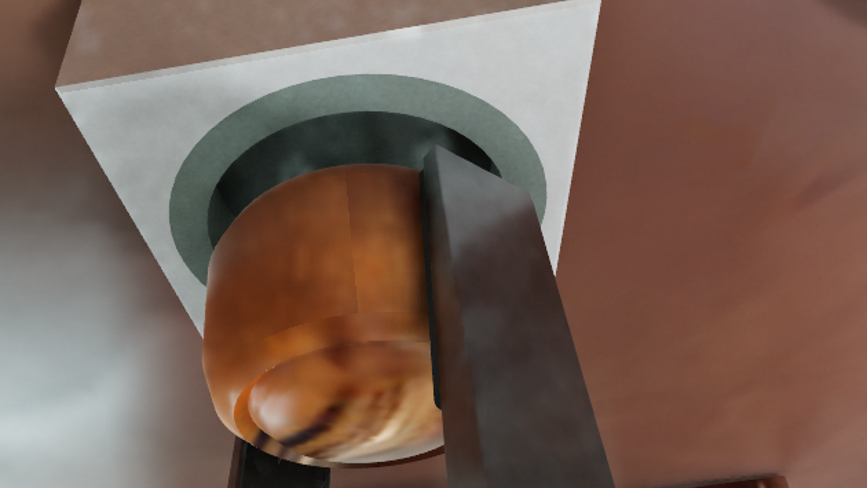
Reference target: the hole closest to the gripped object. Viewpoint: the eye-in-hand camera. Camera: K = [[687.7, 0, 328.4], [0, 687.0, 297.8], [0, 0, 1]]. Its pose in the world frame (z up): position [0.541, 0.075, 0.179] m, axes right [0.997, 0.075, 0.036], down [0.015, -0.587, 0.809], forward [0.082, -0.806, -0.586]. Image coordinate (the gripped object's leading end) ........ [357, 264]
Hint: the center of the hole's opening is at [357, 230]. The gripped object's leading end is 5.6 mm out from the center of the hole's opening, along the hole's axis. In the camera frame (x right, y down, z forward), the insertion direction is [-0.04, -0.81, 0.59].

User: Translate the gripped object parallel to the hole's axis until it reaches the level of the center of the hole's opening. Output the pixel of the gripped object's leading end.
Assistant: [355, 245]

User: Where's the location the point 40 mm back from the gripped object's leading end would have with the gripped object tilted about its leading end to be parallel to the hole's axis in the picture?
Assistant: [369, 421]

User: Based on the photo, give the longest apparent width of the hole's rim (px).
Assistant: 302 px

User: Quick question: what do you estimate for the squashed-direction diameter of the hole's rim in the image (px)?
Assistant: 201 px

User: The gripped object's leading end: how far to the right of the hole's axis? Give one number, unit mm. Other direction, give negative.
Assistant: -0.7

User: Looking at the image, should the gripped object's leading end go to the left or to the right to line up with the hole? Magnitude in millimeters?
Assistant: Right, 0.7 mm

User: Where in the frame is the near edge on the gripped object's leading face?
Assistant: [348, 161]

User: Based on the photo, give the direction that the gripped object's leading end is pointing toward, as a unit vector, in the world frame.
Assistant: [-0.01, -0.01, -1.00]

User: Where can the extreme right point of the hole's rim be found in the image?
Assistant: [507, 218]

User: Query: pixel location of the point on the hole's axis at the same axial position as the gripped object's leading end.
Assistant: [359, 249]

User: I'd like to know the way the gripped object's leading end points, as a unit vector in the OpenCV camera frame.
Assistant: [-0.05, -0.80, 0.59]

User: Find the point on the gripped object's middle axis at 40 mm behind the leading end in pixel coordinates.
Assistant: [371, 420]

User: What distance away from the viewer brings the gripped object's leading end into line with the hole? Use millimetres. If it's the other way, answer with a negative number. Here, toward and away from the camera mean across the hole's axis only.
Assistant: -5.3

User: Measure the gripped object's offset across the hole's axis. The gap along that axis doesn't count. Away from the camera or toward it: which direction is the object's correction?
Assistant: Toward the camera.

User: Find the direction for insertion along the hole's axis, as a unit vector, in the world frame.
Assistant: [0.00, 0.00, -1.00]

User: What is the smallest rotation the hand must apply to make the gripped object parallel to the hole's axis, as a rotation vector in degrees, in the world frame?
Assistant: [0, -1, 0]

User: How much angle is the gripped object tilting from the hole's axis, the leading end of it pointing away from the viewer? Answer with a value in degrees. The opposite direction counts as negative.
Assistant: 0

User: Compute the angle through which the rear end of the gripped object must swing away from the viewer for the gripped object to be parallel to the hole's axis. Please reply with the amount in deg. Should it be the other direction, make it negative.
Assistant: 0

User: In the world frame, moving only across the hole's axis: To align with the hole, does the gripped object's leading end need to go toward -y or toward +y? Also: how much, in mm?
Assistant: +y, 5.3 mm

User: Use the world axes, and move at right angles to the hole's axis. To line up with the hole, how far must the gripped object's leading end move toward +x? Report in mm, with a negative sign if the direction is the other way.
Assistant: -0.1
